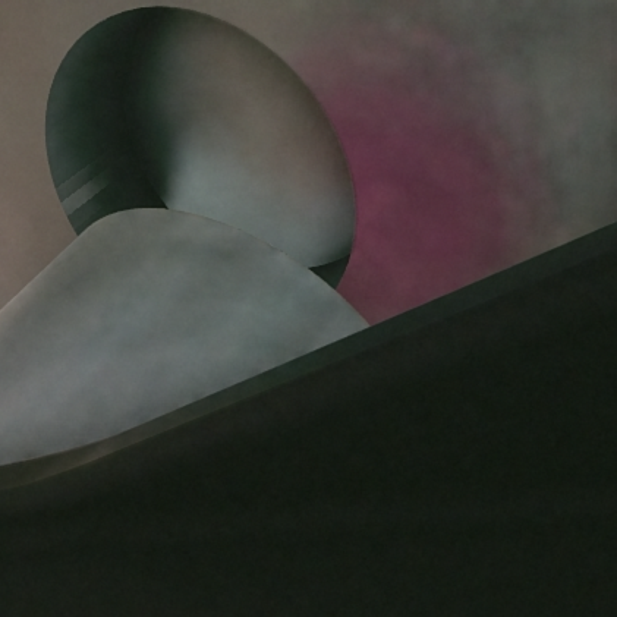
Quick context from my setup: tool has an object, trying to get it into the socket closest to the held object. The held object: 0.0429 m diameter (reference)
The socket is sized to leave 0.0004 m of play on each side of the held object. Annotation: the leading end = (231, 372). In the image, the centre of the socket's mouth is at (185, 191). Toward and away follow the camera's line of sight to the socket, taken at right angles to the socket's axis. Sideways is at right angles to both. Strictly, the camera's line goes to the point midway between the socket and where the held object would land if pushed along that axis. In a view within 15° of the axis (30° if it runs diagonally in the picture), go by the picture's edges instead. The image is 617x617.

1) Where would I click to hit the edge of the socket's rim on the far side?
(114, 281)
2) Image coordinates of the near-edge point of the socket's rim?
(287, 63)
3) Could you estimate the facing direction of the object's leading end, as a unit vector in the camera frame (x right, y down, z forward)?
[0.57, -0.65, 0.50]
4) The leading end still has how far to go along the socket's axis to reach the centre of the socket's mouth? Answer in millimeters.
18.6 mm
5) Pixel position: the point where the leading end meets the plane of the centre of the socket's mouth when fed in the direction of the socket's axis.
(304, 282)
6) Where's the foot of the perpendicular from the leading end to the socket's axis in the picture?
(98, 267)
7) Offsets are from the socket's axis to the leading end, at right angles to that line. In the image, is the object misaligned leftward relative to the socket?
No
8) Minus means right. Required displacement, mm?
18.2 mm
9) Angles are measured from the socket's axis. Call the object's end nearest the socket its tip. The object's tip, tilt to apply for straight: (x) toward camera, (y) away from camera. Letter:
y
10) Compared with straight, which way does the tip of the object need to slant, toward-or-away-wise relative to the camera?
Away from the camera
